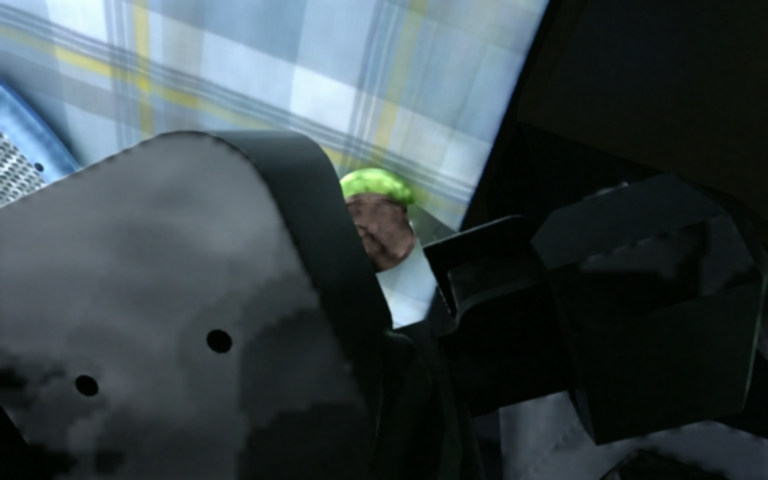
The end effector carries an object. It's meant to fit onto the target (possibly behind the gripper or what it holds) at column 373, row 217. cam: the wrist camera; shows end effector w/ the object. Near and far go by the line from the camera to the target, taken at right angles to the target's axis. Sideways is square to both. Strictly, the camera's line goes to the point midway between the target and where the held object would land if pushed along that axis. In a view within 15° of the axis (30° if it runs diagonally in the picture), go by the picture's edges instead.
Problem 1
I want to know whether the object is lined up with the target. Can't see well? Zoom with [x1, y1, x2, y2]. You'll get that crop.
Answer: [320, 100, 510, 290]
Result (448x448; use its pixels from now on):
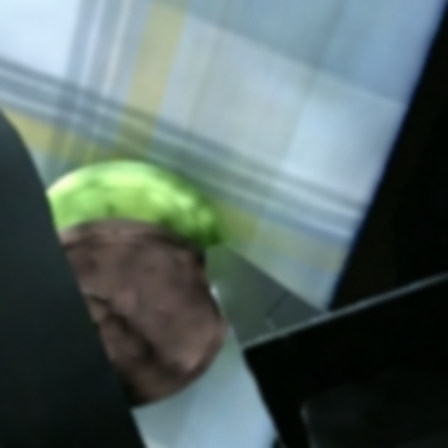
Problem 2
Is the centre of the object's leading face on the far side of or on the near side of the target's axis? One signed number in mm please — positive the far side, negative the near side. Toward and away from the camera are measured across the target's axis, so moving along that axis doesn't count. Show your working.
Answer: Leading end at [114, 310], target at [125, 277]
Gap along the axis ≈ 6.2 mm
Pushed straight on, it lands at [121, 295]
Its miss has a component of 17.5 px to the far side
Scale that way ≈ 4.32 px/mm
Offset = 17.5 / 4.32 = 4.1 mm
Answer: 4.1
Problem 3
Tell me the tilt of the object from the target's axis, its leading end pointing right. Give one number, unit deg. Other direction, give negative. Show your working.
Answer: Leading end at [114, 310]
10 mm back along its center line: [113, 338]
If it were straight, that would be at [102, 337]
The difference has a component of 10.0 px right
At about 5.41 px/mm, that's 10.0 / 5.41 = 1.8 mm
Its rear end leans asin(1.8 / 10) = 10° that way, so its leading end points left
Answer: -10
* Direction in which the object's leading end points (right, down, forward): [-0.01, -0.53, 0.85]
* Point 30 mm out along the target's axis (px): [88, 359]
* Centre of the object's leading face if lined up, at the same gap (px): [118, 292]
